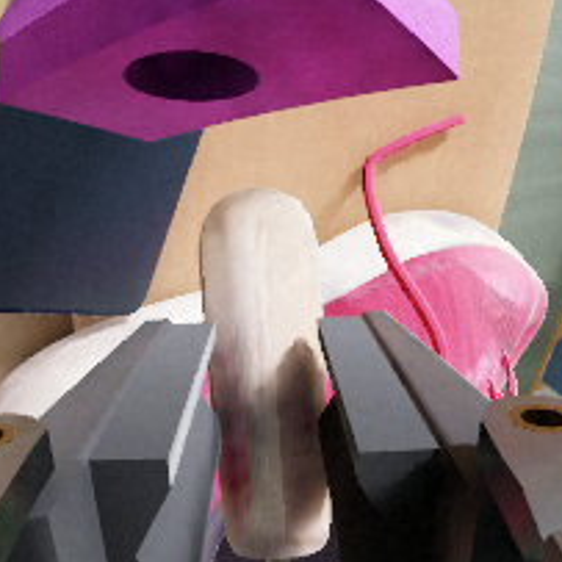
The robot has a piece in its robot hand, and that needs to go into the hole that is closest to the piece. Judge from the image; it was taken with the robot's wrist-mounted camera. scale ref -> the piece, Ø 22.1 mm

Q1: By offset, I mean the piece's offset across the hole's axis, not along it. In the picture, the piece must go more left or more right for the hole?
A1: More left

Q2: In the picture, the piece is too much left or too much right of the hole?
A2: Too much right

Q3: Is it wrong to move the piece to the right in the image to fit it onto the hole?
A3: Yes

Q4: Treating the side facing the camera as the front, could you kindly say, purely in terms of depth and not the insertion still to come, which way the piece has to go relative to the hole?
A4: Toward the back

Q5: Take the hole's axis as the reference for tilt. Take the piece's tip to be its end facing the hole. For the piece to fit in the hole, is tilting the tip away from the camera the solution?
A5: No

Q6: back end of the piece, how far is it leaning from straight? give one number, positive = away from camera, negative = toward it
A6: -4.7°

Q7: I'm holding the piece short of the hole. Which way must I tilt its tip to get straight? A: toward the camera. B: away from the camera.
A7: A

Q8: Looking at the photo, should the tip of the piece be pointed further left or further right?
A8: It should be pointed further right.
